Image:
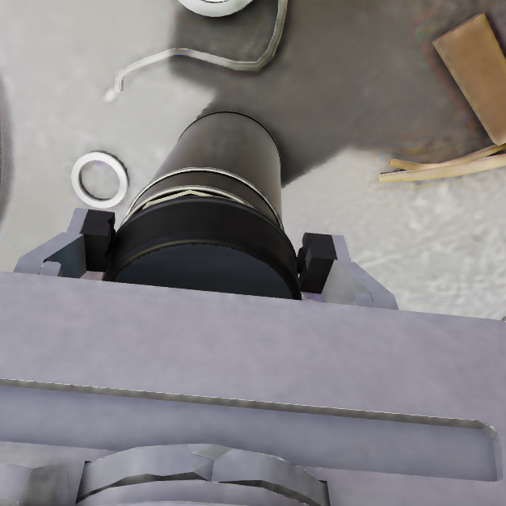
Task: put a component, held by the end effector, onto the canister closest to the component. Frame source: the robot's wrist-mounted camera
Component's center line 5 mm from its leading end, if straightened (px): (199, 281)
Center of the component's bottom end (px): (200, 276)
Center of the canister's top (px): (196, 270)
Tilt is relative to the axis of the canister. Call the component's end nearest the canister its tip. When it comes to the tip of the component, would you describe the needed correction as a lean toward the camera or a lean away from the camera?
Away
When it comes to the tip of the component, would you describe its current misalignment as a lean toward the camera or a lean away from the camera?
Toward
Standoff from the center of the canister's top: 13 mm
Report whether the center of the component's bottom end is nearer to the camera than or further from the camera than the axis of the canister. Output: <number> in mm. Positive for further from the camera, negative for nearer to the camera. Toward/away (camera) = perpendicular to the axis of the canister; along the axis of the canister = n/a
-5
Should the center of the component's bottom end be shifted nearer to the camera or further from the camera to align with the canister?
Further
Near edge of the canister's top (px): (219, 189)
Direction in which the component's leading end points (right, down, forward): [0.02, -0.69, 0.73]
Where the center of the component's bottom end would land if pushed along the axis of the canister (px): (204, 263)
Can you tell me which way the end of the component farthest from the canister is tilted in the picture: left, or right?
Right
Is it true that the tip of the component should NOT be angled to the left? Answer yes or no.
yes
